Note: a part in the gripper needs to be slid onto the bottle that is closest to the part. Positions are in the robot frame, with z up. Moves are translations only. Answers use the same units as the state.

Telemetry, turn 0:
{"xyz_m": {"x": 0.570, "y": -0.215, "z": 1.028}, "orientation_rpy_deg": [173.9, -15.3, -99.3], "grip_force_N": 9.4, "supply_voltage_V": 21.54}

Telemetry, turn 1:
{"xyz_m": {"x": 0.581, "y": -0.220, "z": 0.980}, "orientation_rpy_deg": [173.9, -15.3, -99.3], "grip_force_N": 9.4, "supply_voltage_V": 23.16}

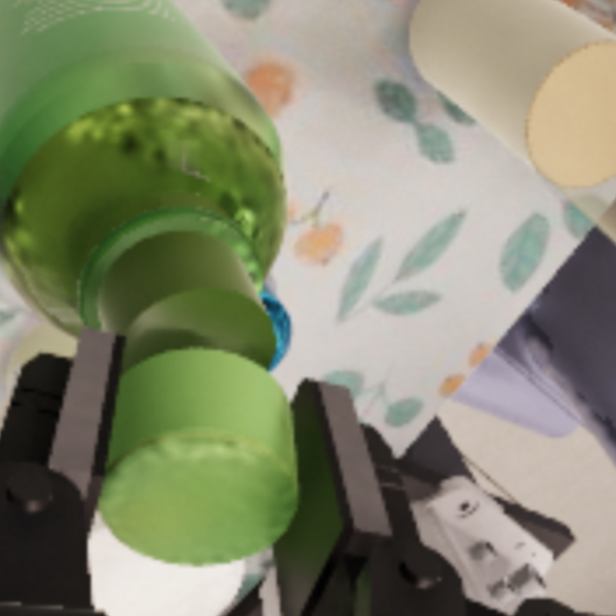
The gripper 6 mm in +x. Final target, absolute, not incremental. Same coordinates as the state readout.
{"x": 0.587, "y": -0.220, "z": 0.980}
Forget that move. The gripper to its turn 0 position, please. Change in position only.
{"x": -0.011, "y": 0.005, "z": 0.048}
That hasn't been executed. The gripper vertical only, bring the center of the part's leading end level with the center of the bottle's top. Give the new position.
{"x": 0.581, "y": -0.220, "z": 0.972}
